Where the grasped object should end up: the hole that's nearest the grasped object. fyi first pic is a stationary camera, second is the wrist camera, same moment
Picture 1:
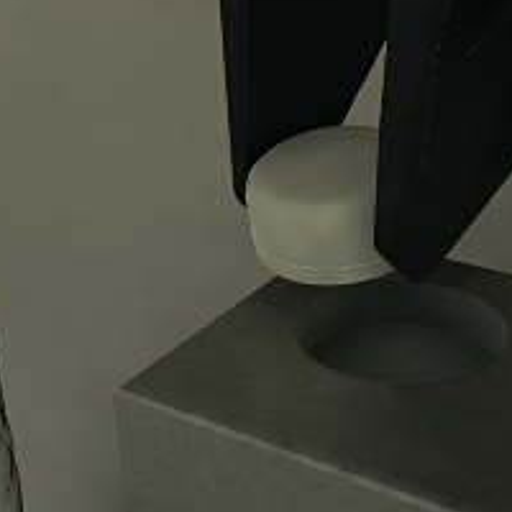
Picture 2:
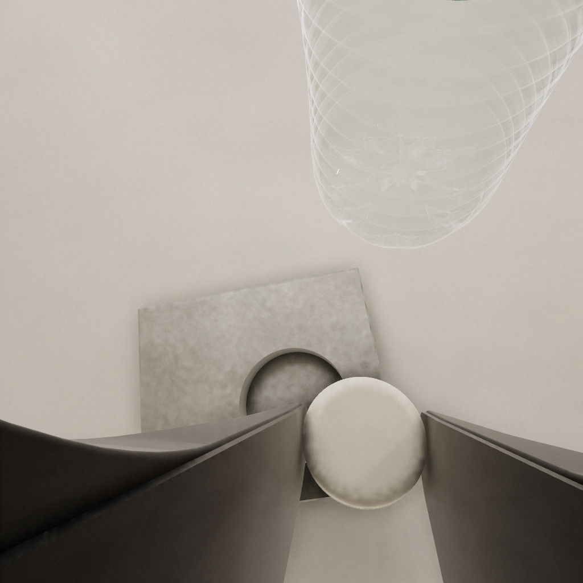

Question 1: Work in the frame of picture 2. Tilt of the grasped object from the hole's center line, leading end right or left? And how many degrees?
0°
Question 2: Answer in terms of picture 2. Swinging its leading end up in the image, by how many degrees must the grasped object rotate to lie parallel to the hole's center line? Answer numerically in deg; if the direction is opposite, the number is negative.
11
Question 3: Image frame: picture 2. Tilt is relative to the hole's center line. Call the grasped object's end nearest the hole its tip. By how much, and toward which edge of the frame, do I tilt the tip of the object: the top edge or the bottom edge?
11° toward the top edge
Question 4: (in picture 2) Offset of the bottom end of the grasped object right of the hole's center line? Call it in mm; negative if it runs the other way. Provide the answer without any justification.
18
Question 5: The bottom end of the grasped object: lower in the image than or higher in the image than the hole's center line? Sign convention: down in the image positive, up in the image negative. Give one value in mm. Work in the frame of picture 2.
10
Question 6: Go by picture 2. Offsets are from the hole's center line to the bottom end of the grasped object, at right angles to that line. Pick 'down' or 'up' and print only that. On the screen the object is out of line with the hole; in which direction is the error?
down
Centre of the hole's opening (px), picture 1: (398, 328)
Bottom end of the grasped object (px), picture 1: (343, 231)
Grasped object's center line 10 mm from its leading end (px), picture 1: (333, 179)
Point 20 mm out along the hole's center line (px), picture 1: (395, 204)
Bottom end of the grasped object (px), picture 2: (361, 443)
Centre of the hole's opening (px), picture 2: (293, 403)
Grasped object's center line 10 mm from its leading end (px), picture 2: (363, 437)
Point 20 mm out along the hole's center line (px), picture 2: (281, 401)
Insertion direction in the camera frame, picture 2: [0.14, 0.29, 0.95]
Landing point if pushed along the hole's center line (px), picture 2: (360, 441)
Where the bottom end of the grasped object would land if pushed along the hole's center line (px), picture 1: (345, 271)
